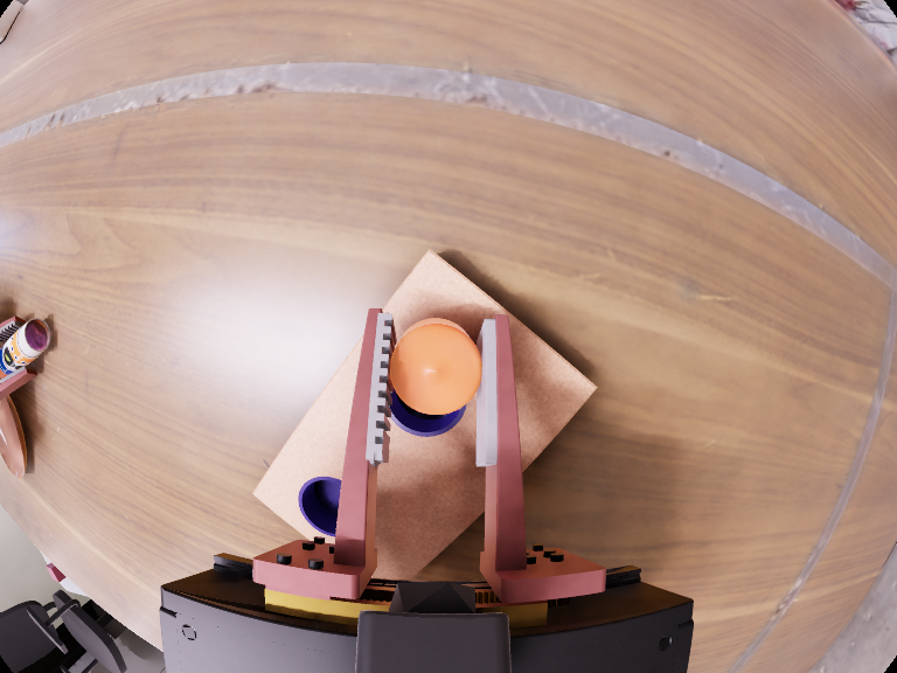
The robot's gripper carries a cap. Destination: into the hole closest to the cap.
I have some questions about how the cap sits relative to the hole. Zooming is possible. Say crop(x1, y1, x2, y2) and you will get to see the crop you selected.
crop(290, 200, 570, 480)
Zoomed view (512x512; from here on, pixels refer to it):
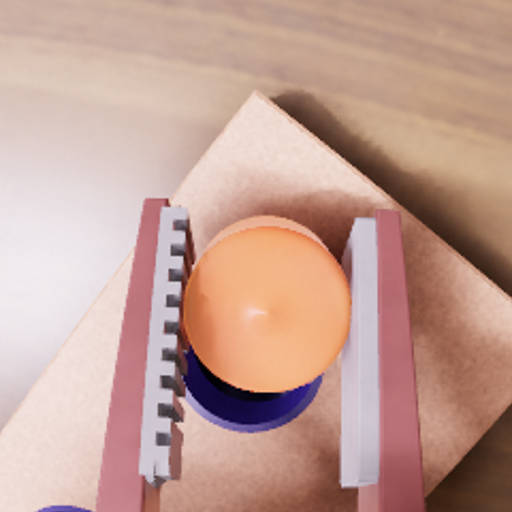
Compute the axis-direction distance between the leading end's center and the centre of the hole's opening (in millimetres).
5 mm
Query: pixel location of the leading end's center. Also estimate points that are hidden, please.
[266, 287]
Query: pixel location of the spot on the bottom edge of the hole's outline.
[247, 424]
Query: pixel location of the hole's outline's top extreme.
[245, 291]
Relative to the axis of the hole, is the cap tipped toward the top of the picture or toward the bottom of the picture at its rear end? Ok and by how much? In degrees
0°
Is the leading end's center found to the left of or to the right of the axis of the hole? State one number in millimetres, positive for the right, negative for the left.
4
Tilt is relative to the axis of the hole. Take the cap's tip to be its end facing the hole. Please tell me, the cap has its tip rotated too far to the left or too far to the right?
Too far to the left.
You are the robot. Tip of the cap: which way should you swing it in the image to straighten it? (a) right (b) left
a
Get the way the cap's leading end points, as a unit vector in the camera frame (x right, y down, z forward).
[-0.04, -0.10, 0.99]
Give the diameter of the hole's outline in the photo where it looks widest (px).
138 px
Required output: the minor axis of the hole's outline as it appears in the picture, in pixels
131 px
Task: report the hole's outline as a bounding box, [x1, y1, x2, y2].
[179, 291, 315, 424]
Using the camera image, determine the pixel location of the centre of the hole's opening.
[246, 360]
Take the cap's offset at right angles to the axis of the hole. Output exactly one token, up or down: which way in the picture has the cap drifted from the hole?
up
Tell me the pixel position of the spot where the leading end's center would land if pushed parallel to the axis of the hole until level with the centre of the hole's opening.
[268, 283]
